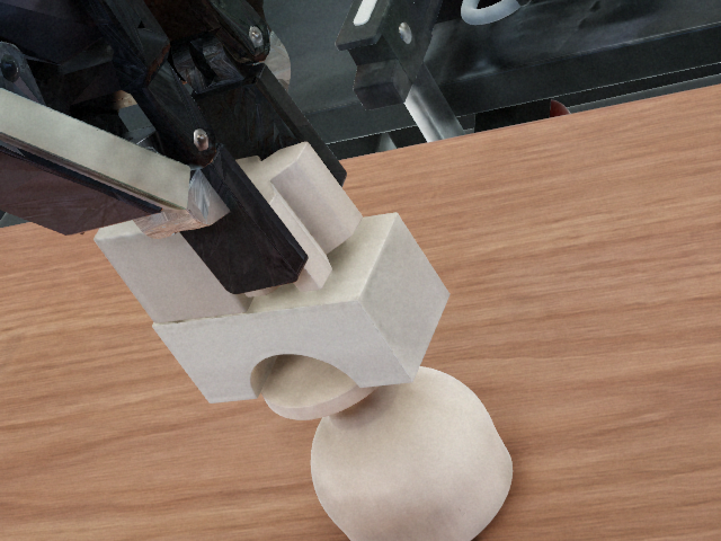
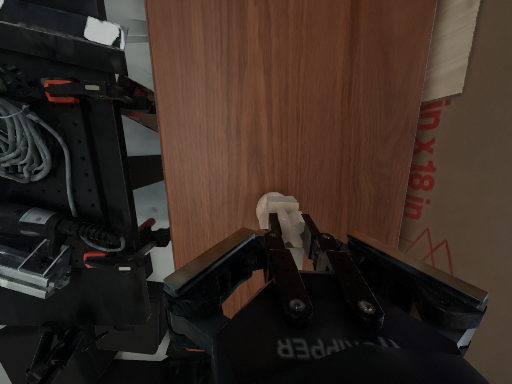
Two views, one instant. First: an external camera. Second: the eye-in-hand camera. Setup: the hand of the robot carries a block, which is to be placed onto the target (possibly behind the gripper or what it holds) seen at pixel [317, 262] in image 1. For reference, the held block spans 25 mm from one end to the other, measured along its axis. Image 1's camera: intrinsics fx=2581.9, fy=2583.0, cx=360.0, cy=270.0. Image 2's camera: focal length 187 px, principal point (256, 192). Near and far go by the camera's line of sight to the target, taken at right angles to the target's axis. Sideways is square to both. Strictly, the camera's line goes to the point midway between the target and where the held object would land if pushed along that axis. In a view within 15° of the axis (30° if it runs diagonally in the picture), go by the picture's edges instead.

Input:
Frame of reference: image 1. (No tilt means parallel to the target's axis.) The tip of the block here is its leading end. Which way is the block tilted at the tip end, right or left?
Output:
Right

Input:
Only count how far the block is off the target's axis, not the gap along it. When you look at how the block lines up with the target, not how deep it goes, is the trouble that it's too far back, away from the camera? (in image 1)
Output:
No

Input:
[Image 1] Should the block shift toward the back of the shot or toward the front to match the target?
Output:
Toward the back

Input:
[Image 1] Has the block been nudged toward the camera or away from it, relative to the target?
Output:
Toward it

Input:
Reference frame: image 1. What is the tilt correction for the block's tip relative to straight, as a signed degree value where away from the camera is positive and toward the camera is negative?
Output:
+3°

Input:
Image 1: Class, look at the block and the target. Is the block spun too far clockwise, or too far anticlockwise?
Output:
clockwise

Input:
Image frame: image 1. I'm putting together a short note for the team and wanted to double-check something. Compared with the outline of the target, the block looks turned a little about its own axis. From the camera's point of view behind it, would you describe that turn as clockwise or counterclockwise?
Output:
Clockwise

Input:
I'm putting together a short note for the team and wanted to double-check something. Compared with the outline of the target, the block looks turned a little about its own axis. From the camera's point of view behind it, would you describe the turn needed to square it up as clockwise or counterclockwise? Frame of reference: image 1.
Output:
Counterclockwise

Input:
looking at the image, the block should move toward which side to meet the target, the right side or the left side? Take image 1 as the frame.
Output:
the right side
